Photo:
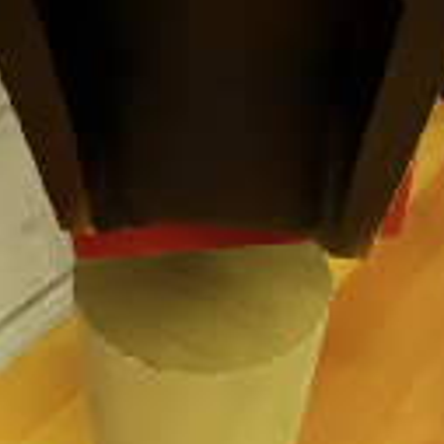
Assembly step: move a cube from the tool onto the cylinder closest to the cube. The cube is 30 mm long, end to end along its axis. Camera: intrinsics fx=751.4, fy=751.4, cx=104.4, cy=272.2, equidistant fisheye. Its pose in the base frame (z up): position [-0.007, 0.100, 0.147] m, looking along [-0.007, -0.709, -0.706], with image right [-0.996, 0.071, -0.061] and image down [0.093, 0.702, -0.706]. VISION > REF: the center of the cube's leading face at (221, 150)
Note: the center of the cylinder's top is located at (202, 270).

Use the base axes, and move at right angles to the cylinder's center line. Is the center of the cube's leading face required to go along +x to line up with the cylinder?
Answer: Yes
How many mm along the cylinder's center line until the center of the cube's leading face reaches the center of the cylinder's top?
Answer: 14.0 mm
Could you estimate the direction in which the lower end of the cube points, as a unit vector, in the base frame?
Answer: [-0.04, -0.01, -1.00]
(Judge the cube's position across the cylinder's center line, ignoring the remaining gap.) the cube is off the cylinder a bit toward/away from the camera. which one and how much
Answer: away, 3.2 mm
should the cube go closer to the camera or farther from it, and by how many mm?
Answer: closer to the camera, 3.2 mm
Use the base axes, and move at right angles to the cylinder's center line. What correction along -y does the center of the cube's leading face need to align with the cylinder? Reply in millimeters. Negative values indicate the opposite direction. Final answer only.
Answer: -2.9
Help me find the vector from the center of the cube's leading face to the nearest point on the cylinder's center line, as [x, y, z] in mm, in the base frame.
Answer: [2.1, 2.9, 0.0]
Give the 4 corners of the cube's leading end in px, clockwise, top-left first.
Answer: (79, 86), (328, 70), (402, 239), (73, 263)
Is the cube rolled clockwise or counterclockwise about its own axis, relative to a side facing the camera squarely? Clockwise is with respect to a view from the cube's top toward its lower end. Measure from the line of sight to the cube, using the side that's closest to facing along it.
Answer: Counterclockwise
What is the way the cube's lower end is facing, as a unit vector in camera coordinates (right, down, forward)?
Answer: [0.10, 0.69, 0.71]
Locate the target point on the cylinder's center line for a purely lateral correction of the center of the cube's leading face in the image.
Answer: (206, 169)
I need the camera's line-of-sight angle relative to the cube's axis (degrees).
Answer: 53
